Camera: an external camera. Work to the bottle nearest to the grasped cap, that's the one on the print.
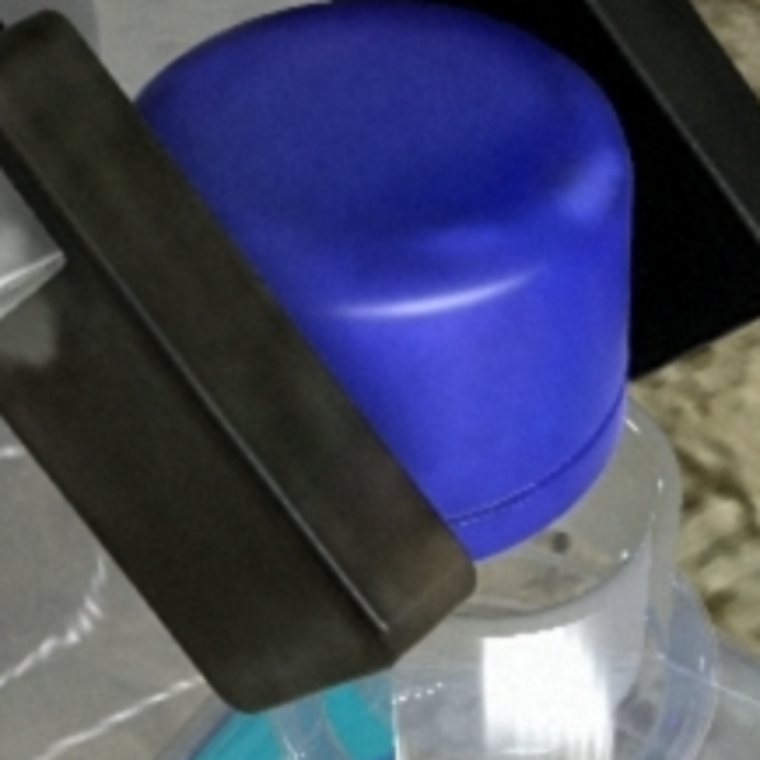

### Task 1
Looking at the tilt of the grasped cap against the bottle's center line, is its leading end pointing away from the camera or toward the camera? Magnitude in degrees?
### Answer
Toward, 1 degree
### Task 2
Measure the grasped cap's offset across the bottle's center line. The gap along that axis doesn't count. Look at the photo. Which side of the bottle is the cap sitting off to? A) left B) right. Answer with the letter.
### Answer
A
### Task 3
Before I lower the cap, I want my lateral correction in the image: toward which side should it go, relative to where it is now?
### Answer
The right.
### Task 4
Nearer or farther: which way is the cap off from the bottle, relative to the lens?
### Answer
Farther
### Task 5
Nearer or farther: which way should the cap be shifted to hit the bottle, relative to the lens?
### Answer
Nearer
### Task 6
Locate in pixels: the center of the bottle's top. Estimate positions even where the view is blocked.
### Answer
(495, 485)
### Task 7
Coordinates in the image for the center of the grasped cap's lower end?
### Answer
(384, 395)
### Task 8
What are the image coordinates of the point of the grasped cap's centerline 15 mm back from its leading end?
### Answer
(373, 216)
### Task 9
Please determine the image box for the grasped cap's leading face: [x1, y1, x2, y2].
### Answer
[135, 239, 625, 583]
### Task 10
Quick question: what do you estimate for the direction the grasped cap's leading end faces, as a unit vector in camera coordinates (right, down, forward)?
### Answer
[-0.06, 0.76, 0.65]
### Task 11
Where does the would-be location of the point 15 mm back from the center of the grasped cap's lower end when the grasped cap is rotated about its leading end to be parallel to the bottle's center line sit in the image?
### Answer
(374, 219)
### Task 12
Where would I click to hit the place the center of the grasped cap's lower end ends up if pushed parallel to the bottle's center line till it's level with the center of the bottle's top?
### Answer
(388, 478)
